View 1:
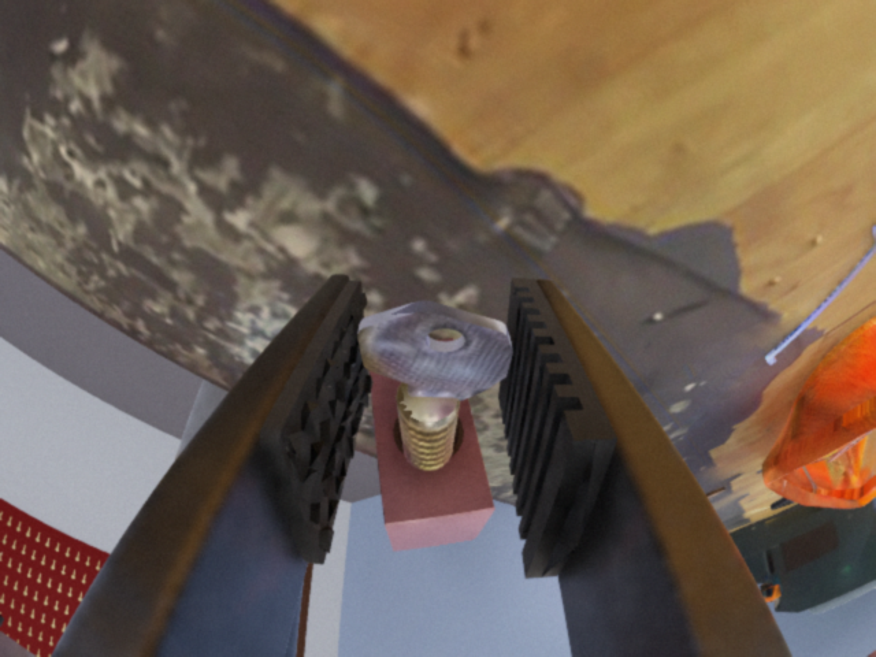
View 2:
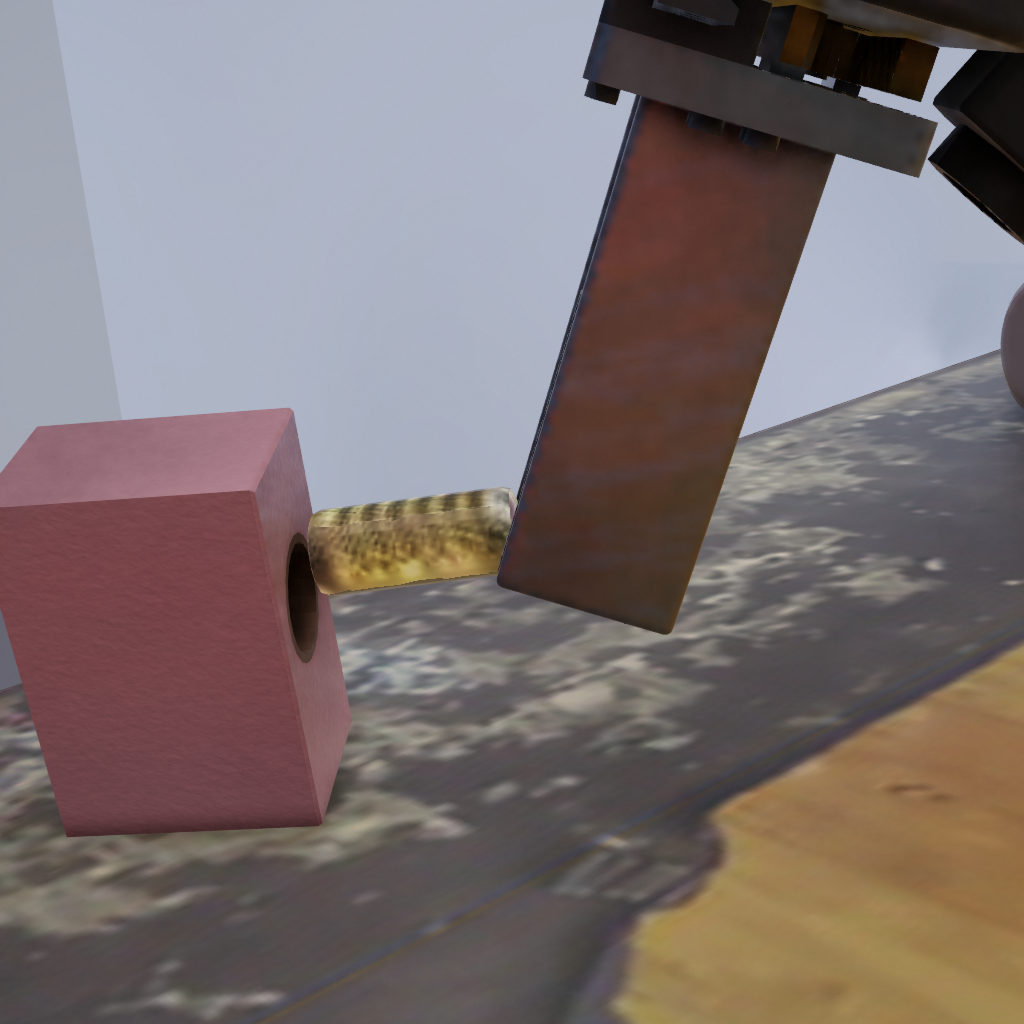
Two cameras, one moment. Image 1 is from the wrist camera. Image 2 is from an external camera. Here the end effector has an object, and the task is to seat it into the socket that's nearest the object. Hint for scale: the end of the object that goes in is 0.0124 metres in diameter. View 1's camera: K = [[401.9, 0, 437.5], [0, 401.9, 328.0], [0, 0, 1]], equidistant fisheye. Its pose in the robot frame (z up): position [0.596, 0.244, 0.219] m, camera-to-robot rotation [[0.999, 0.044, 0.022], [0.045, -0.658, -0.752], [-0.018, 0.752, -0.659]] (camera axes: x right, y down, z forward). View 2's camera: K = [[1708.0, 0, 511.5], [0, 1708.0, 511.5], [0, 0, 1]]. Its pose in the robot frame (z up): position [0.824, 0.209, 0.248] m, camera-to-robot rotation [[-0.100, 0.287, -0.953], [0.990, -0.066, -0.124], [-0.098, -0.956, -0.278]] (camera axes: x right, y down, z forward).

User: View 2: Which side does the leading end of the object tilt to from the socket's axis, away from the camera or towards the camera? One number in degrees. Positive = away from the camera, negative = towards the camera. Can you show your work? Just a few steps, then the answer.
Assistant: Leading end at [315, 554]
20 mm back along its center line: [453, 536]
If it were straight, that would be at [453, 545]
The difference has a component of 0.0 px away from the camera
At about 1.13 px/mm, that's 0.0 / 1.13 = 0.0 mm
Its tail end leans asin(0.0 / 20) = 0° that way
So: 0
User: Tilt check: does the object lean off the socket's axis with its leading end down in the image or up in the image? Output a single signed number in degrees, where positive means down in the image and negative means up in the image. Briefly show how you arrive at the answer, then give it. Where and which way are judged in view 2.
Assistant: Leading end at [315, 554]
20 mm back along its center line: [453, 536]
If it were straight, that would be at [453, 545]
The difference has a component of 8.8 px up in the image
At about 7.09 px/mm, that's 8.8 / 7.09 = 1.2 mm
Its tail end leans asin(1.2 / 20) = 3° that way, so its leading end points down in the image
So: 3
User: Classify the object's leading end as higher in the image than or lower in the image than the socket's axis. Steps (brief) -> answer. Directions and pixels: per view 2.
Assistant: Leading end at [315, 554], socket at [302, 597]
Gap along the axis ≈ 2.7 mm
Pushed straight in, it lands at [296, 555]
Its miss has a component of 42.6 px up in the image
Scale that way ≈ 6.99 px/mm
Offset = 42.6 / 6.99 = 6.1 mm
So: Higher
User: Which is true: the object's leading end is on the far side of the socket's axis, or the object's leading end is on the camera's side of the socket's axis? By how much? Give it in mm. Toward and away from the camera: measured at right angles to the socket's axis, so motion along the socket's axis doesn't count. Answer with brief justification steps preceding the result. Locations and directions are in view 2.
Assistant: View 2: leading end at [315, 554], socket at [302, 597]
View 1: leading end at [427, 449], socket at [428, 431]
Let g be the gap along the axis, d the offset away from view 2's camera, and s the offset downward in view 2
s ≈ -6.1 mm
In view 2 it looks 2.2 mm out along the axis: 0.97 g + 0.25 d = 2.2
In view 1 it looks 0.1 mm across the axis (right is positive): -0.96 d + 0.29 s = 0.1
Solving: g = 2.8 mm, d = -1.9 mm
So: Camera's side, 1.9 mm
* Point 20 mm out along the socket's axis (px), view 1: [430, 391]
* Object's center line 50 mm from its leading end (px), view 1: [428, 324]
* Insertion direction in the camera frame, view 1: [-0.05, 0.66, 0.75]
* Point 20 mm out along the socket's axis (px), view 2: [439, 589]
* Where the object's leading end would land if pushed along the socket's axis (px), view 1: [427, 453]
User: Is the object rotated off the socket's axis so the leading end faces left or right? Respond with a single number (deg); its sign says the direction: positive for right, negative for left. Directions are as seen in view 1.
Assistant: 1
